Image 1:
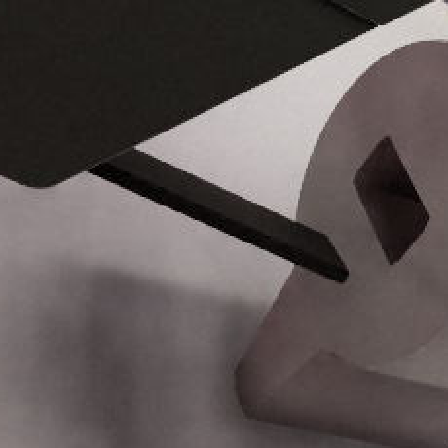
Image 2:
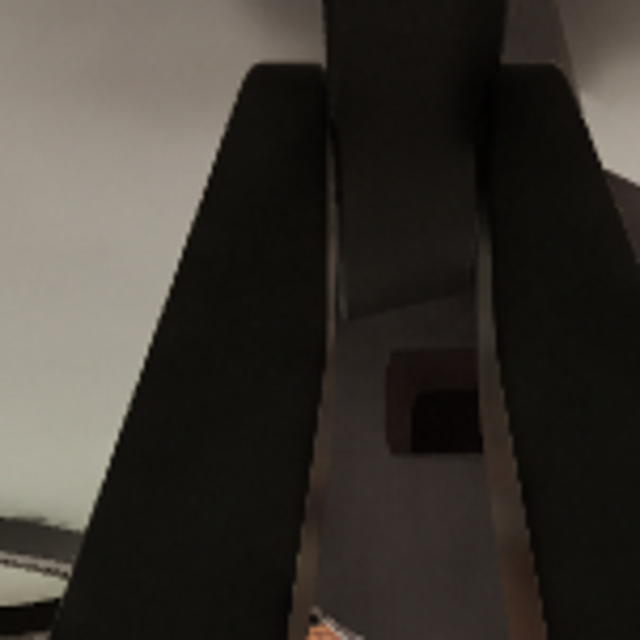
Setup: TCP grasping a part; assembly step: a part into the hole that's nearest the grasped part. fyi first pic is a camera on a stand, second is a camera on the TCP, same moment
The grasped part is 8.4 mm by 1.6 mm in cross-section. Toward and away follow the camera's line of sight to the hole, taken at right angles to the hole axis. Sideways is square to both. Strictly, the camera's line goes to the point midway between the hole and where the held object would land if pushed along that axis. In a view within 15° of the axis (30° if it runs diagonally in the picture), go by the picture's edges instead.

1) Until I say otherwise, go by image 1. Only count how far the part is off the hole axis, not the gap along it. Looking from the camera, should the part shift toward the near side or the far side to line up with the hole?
Far side

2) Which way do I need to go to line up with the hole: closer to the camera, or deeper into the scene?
Deeper into the scene.

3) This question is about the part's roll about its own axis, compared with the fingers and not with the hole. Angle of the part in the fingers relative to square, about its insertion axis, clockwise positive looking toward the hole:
-13°

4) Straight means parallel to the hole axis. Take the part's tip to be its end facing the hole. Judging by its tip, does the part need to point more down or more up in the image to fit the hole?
up

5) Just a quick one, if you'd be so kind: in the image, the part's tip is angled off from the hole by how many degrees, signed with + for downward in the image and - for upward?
+8°

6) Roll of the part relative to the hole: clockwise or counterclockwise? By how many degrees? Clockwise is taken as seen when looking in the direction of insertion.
Counterclockwise, 15°

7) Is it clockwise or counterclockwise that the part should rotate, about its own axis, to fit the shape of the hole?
Clockwise

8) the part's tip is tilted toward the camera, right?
yes

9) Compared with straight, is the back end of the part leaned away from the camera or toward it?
Away from the camera

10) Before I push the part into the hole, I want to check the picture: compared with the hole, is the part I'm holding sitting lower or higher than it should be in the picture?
lower

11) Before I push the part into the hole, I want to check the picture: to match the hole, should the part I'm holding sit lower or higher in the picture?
higher
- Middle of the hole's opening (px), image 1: [389, 199]
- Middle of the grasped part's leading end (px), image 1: [336, 260]
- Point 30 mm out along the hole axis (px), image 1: [140, 123]
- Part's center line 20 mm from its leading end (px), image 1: [168, 185]
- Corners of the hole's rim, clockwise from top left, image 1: [387, 131], [431, 221], [391, 269], [351, 179]
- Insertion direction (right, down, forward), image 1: [0.87, 0.27, 0.42]
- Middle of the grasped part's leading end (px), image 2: [403, 296]
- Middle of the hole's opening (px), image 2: [490, 399]
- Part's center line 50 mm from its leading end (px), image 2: [417, 30]
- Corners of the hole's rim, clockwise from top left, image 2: [385, 350], [596, 343], [597, 450], [383, 456]
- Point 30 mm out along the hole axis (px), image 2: [421, 262]
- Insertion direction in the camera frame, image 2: [0.10, 0.34, 0.93]
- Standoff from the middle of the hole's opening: 4.9 mm
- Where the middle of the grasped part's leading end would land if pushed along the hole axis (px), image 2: [415, 317]
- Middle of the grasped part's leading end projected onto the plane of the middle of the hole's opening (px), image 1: [374, 270]

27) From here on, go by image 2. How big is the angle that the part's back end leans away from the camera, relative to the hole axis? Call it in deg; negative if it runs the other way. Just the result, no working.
-7

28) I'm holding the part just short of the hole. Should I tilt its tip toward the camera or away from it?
Toward the camera.
